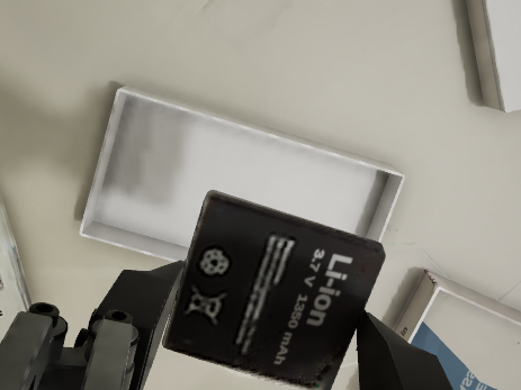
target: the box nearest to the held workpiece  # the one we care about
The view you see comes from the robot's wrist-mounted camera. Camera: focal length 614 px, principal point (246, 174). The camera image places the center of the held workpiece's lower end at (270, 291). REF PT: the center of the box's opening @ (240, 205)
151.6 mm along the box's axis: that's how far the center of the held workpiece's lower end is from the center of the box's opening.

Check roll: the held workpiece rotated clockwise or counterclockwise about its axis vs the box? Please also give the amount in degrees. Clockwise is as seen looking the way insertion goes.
0°

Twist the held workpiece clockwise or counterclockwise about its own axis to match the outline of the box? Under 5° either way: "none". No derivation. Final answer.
none

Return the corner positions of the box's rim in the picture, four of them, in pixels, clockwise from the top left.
(118, 90), (403, 176), (353, 311), (81, 233)

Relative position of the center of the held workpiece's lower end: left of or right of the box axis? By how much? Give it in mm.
right, 11 mm

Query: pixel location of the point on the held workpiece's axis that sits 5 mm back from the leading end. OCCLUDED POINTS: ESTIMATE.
(269, 299)

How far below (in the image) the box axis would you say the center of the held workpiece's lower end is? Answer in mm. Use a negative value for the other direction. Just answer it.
-15

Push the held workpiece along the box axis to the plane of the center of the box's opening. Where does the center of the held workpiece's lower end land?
(260, 178)

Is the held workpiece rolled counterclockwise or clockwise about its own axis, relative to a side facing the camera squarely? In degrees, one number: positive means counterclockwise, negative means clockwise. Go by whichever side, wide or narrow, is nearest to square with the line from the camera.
-13

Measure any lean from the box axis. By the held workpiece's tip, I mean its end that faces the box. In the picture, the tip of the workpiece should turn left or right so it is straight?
left

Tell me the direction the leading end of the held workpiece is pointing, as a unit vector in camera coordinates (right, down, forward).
[0.08, -0.31, 0.95]
